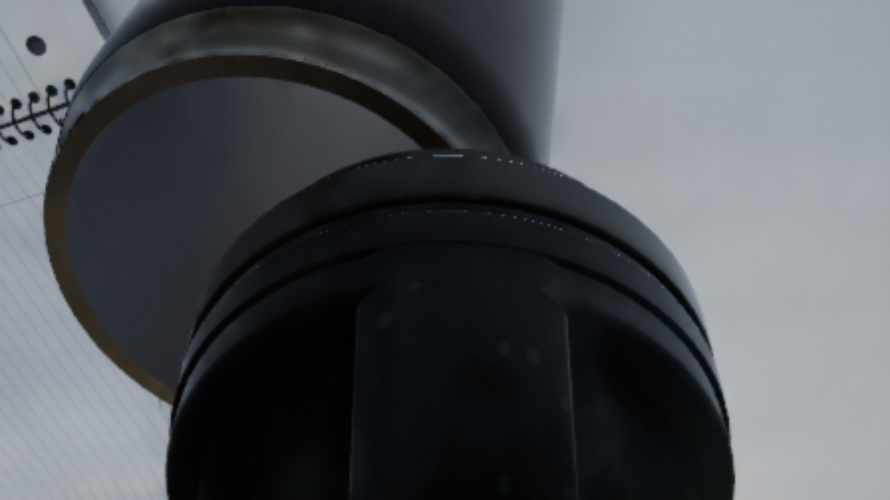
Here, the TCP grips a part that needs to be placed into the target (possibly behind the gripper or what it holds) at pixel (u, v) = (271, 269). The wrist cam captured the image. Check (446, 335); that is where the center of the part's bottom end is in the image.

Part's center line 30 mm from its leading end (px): (446, 478)
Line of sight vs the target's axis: 38.8 deg
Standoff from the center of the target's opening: 6.4 mm
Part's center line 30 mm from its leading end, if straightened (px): (420, 472)
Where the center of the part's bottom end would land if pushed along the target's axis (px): (451, 310)
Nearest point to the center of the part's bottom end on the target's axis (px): (262, 292)
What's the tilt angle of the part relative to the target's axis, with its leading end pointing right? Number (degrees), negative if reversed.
-6.9
